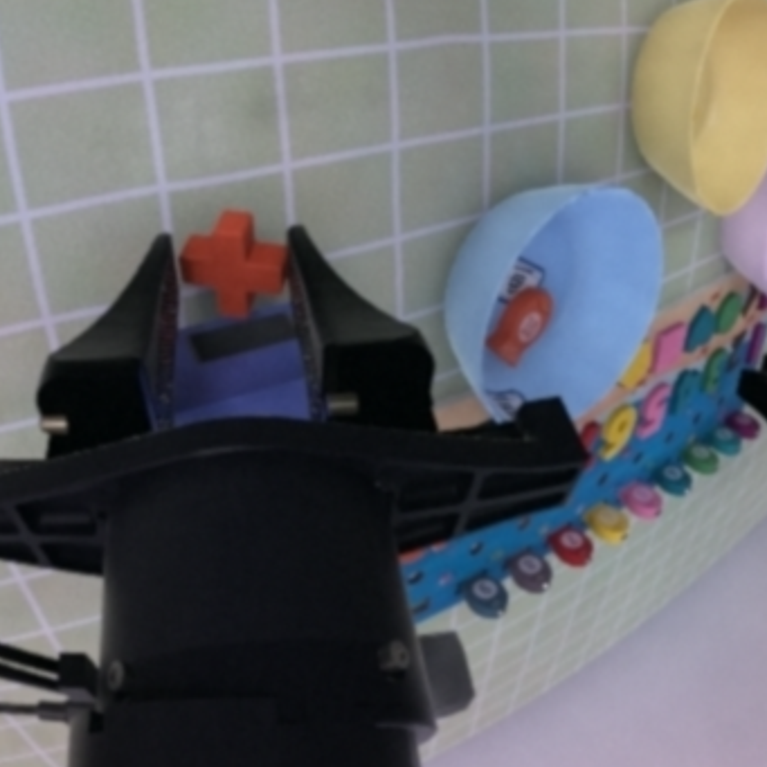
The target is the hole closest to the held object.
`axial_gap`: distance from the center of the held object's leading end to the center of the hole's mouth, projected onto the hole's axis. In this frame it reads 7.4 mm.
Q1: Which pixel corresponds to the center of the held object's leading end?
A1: (238, 305)

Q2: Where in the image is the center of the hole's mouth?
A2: (244, 336)

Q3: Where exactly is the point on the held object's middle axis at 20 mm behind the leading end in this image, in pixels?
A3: (234, 256)

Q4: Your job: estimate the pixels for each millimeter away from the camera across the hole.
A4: 2.2

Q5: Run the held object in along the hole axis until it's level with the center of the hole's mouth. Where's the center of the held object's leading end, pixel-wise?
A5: (238, 322)

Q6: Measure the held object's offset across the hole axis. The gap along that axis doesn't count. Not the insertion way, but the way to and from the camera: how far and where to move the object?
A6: 7 mm closer to the camera

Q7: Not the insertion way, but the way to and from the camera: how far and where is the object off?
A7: 7 mm too far from the camera

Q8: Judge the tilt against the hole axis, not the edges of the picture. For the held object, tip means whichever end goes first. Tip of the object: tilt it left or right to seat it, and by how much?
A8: Left by 4°

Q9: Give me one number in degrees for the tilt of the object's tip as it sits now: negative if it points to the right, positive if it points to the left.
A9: -4°

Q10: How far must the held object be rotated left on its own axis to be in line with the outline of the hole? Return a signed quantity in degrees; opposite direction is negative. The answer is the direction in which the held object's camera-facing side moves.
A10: -35

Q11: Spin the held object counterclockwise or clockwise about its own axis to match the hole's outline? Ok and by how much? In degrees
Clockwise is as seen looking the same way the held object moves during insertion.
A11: Counterclockwise, 35 degrees

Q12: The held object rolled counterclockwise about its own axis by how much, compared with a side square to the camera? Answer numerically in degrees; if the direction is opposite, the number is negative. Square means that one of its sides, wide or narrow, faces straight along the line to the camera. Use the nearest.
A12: -18

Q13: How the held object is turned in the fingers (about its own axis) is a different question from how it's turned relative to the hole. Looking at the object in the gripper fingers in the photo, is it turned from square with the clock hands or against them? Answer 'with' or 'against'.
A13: with

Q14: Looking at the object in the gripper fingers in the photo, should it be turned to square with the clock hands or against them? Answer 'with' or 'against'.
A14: against
